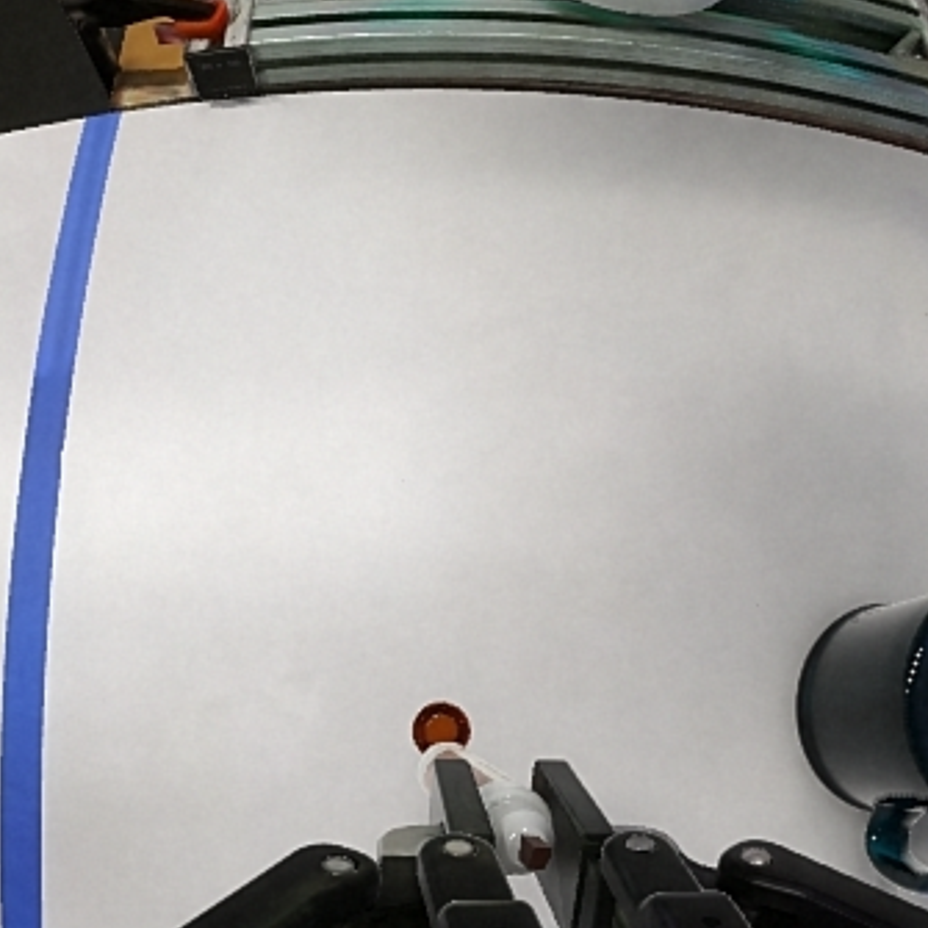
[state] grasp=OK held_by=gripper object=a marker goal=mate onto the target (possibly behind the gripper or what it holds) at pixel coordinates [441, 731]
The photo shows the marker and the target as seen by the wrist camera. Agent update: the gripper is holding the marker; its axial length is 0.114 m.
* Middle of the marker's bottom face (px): [446, 771]
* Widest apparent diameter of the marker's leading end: 60 px
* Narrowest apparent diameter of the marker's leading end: 58 px
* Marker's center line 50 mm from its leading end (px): [475, 798]
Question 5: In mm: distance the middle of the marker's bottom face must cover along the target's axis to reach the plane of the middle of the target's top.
Unclear when looking along the axis: about 0 to 11 mm. A side view would settle it.
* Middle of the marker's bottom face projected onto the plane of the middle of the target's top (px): [446, 770]
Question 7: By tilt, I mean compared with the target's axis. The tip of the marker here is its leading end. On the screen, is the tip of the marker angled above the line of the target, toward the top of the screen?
Yes
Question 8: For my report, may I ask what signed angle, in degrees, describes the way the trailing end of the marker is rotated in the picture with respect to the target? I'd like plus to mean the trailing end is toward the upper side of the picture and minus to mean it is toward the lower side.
-5°
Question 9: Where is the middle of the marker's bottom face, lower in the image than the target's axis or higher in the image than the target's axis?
Lower
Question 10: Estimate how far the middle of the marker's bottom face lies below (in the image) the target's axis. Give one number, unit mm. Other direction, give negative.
12
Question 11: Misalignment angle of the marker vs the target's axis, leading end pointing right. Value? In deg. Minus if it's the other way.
-6
